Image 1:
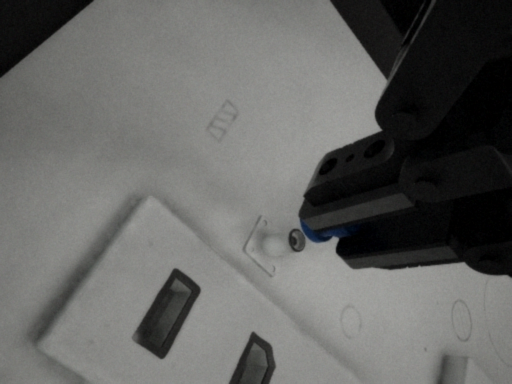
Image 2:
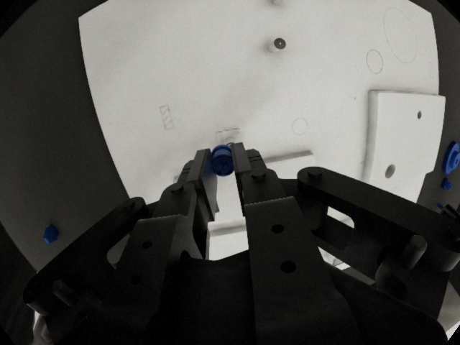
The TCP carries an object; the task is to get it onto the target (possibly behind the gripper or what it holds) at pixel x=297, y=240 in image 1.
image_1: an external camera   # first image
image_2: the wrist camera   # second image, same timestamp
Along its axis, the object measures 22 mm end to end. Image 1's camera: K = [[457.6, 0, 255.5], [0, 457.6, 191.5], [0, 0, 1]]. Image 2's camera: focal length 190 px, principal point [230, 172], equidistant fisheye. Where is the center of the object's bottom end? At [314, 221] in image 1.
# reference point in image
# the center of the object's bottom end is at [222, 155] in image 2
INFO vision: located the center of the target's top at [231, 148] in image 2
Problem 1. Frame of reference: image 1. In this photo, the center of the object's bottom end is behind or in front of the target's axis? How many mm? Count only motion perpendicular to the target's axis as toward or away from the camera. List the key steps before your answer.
Image 1: leading end at [314, 221], target at [297, 240]
Image 2: leading end at [222, 155], target at [231, 148]
Let g be the gap along the axis, d the offset away from image 1's camera, and s the offset downward in image 1
s ≈ -5.1 mm
In image 1 it looks 6.6 mm out along the axis: 0.73 g + 0.68 d + 0.01 s = 6.6
In image 2 it looks 3.0 mm out along the axis: 0.34 g - 0.67 d + 0.66 s = 3.0
Solving: g = 12.2 mm, d = -3.3 mm
Final answer: In front, 3.3 mm

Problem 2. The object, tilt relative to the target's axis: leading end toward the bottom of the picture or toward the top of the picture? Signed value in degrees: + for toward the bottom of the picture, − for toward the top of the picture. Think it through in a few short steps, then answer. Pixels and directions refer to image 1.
Leading end at [314, 221]
10 mm back along its center line: [337, 215]
If it were straight, that would be at [338, 216]
The difference has a component of 0.6 px toward the top of the picture
At about 3.18 px/mm, that's 0.6 / 3.18 = 0.2 mm
Its tail end leans asin(0.2 / 10) = 1° that way, so its leading end points toward the bottom of the picture
Final answer: 1
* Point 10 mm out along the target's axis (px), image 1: [319, 236]
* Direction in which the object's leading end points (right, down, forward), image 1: [-0.63, 0.22, 0.75]
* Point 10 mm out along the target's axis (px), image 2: [232, 153]
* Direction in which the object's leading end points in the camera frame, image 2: [-0.03, -0.46, 0.89]
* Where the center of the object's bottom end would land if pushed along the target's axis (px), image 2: [222, 148]
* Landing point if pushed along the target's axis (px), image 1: [288, 227]
